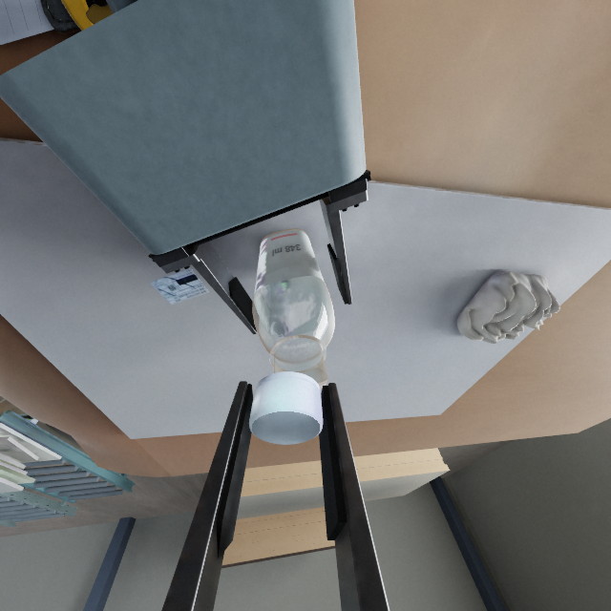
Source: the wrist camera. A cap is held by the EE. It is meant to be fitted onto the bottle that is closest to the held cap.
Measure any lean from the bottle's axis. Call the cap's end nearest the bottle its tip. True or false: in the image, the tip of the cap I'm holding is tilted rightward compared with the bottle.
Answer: True
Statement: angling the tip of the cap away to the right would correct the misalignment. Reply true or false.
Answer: false
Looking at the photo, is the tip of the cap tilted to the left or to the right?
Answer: To the right.
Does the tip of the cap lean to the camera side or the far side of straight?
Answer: It leans to the far side, by 4.2°.
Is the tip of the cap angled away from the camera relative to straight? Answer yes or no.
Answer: yes
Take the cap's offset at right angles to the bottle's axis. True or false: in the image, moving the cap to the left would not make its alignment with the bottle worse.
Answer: False
